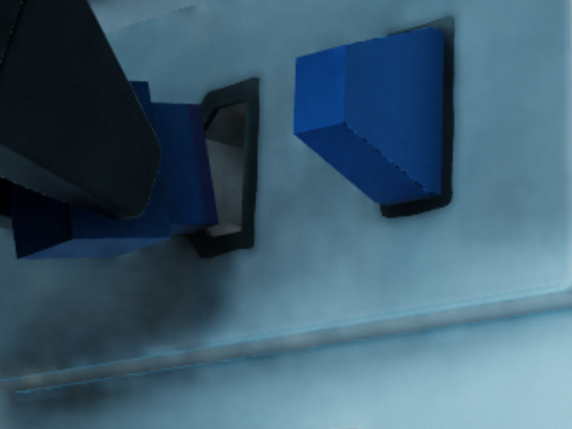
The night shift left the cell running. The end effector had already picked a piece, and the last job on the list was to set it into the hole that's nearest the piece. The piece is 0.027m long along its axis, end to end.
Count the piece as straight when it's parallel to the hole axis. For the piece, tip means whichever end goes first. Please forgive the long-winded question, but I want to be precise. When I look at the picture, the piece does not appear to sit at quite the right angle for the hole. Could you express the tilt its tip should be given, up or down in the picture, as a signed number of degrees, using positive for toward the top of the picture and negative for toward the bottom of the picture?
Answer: -10°
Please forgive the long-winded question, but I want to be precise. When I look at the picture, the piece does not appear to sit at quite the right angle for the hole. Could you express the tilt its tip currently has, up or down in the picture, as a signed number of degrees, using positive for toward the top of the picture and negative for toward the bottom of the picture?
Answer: +10°
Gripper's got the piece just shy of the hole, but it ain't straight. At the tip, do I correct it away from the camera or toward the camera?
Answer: Toward
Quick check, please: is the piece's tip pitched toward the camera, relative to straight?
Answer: No
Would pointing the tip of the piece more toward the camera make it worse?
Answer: No
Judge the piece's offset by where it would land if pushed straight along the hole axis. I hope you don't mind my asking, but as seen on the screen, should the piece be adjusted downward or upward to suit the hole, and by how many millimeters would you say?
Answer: Upward, 1 mm
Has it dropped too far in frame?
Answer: Yes
